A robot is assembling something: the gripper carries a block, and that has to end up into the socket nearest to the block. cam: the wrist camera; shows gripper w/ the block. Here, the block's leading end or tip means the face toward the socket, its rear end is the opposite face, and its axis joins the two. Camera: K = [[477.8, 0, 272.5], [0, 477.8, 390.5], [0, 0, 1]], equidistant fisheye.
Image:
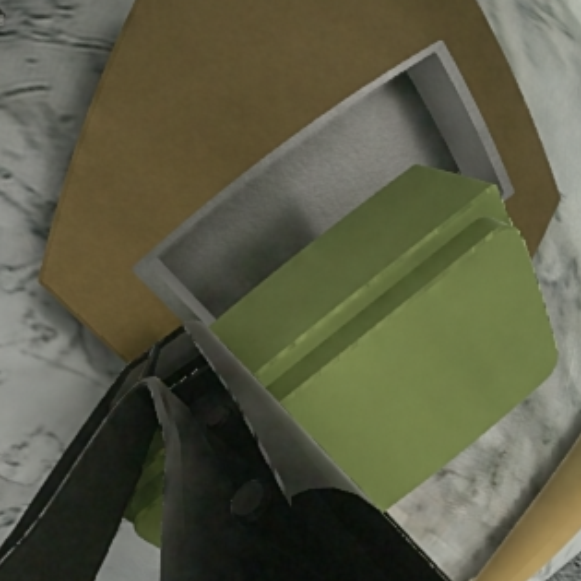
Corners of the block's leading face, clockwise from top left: (100, 420), (415, 162), (486, 307), (225, 512)
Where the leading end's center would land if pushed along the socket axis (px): (285, 324)
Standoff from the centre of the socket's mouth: 14.0 mm
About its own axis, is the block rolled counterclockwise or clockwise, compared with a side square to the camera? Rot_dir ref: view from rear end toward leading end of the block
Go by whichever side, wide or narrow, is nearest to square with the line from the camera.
Counterclockwise
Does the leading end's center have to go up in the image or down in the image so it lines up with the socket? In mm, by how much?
20.0 mm up
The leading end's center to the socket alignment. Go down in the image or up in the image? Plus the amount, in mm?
20.0 mm up
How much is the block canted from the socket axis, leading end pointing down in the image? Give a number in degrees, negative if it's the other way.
-0.5
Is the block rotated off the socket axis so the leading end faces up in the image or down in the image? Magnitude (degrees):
0.5° up
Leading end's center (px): (310, 357)
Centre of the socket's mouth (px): (349, 216)
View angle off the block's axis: 34.5°
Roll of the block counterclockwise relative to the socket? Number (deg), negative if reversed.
0.2
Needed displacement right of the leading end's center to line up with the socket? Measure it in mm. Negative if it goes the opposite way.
11.7
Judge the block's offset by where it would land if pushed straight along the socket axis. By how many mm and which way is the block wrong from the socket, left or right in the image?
11.7 mm left
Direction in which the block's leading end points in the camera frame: [-0.27, -0.51, 0.81]
